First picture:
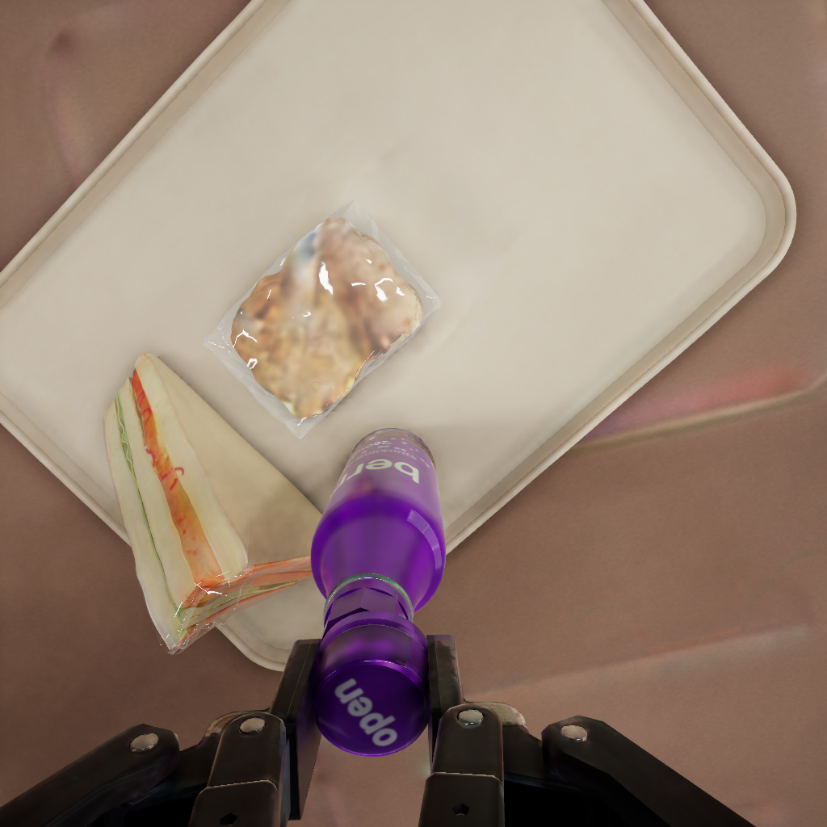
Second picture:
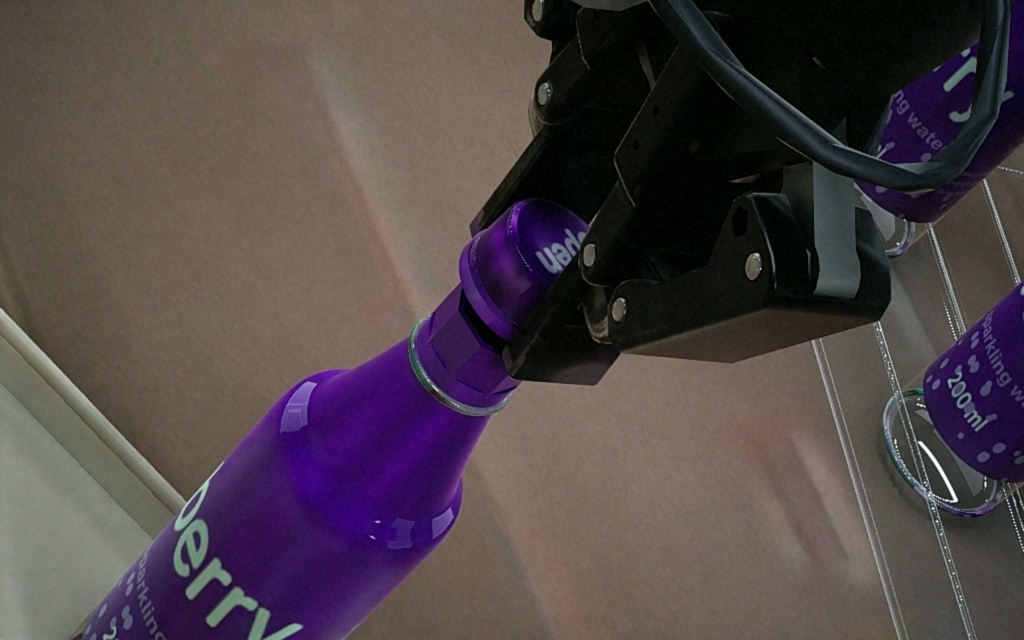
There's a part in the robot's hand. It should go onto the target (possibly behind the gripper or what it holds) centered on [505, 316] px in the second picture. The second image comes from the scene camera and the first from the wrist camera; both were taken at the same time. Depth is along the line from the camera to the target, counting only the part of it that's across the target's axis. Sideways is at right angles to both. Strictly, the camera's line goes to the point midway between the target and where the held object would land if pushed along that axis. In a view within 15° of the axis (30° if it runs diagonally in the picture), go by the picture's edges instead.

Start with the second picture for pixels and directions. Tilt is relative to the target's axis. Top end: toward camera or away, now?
away

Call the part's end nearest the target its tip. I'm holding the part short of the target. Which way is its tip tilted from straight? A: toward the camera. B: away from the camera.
A

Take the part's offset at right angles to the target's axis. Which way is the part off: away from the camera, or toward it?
away

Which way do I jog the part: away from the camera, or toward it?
toward

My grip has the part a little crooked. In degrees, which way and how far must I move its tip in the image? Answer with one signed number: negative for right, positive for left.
-4°

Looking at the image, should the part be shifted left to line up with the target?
No

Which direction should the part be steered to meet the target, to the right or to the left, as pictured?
It should be steered to the right.
